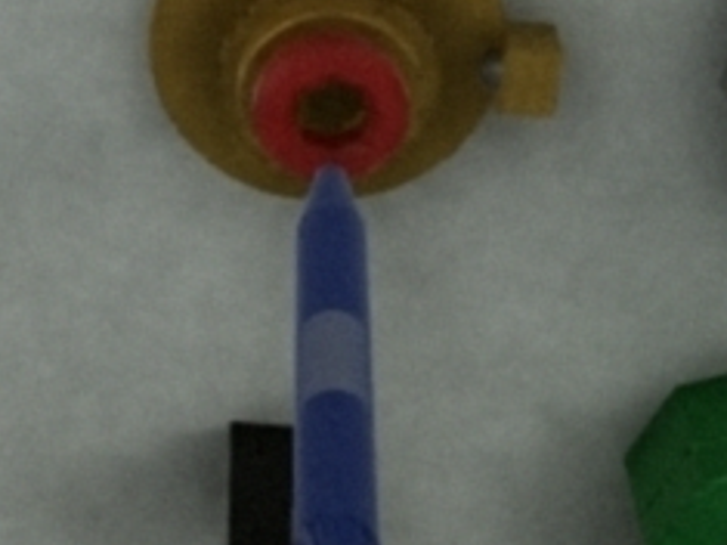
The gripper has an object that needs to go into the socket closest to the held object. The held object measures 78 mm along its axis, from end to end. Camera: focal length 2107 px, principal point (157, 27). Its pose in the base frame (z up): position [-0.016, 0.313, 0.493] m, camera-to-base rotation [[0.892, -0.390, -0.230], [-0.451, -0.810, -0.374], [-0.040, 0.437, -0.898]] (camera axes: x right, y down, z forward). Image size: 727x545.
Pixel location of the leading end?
(330, 176)

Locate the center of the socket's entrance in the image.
(331, 120)

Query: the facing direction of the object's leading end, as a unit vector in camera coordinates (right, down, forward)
[0.06, -0.51, 0.86]

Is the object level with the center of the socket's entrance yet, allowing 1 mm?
no

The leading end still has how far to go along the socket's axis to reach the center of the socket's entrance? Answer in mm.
8.3 mm

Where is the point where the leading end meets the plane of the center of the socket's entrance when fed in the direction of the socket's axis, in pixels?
(328, 140)

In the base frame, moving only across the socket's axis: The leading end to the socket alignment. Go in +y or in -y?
+y

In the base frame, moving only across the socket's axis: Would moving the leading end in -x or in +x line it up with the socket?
+x

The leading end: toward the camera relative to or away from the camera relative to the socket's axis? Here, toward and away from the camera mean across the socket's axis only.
away

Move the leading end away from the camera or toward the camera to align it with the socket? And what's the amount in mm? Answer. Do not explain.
2.6 mm toward

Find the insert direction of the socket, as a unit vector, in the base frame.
[0.00, 0.00, -1.00]

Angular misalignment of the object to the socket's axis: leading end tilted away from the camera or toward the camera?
toward

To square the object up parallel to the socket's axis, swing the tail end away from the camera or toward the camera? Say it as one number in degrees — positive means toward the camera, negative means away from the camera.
5

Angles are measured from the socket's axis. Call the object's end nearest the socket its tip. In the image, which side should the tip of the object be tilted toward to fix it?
Left

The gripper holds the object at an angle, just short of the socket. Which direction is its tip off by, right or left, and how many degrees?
Right, 2 degrees

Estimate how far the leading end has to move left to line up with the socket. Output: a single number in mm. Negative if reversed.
-0.6

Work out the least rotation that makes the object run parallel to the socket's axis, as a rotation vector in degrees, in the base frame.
[-4, 3, 0]

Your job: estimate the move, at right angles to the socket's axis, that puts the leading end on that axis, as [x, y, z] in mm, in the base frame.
[1.5, 2.3, 0.0]
